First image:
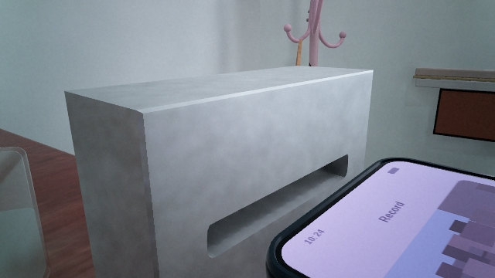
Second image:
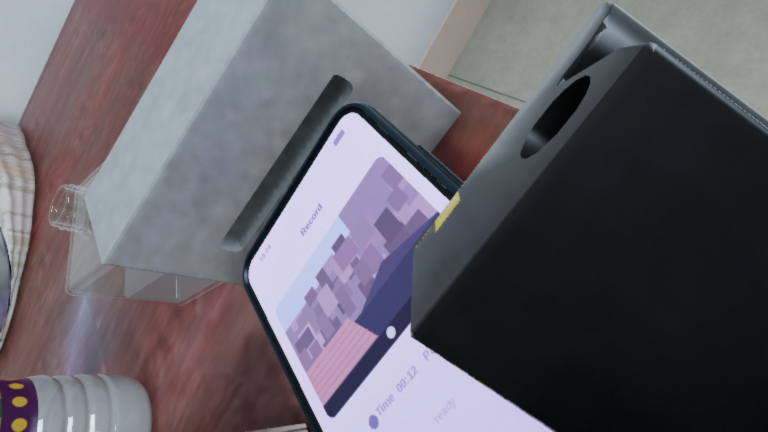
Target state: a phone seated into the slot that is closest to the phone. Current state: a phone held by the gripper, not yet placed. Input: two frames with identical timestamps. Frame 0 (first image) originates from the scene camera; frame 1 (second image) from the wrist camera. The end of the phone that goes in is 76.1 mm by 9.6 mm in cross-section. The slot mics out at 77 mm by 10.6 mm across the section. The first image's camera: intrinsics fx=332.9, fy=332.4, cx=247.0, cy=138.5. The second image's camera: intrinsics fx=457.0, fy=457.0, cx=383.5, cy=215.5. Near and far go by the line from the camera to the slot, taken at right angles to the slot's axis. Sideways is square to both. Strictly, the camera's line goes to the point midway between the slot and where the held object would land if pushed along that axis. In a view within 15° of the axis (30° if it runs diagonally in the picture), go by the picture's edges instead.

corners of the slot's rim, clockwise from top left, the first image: [206, 226], [348, 153], [346, 176], [207, 261]
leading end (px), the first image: [332, 203]
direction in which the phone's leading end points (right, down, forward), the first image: [-0.71, -0.18, 0.68]
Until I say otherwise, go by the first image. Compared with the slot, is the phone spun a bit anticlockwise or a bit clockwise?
anticlockwise
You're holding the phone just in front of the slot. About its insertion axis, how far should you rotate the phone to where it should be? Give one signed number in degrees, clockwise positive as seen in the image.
+5°
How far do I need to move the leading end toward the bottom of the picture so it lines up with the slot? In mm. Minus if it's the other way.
2
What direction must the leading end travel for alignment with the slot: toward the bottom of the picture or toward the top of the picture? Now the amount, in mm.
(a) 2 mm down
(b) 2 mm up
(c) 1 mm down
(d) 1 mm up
a
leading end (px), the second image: [297, 188]
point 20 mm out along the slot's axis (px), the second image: [309, 200]
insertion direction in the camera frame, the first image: [-0.73, -0.19, 0.66]
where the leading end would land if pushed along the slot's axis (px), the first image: [294, 189]
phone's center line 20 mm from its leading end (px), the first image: [397, 226]
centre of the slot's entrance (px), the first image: [294, 195]
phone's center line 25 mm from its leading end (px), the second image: [330, 235]
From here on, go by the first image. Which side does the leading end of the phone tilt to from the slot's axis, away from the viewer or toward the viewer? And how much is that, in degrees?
2° away
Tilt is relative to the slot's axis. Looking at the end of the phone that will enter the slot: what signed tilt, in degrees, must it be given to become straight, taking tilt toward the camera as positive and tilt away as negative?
2°
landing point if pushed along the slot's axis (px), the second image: [280, 167]
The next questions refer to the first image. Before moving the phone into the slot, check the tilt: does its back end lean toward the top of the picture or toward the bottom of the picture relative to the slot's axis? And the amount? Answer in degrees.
0°
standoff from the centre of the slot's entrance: 14 mm
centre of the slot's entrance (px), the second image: [284, 169]
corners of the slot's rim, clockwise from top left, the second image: [335, 72], [356, 86], [240, 253], [216, 248]
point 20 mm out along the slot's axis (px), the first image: [348, 215]
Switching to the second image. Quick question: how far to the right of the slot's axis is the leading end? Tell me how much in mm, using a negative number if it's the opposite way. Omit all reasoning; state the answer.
-1
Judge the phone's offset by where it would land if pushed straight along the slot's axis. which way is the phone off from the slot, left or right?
left
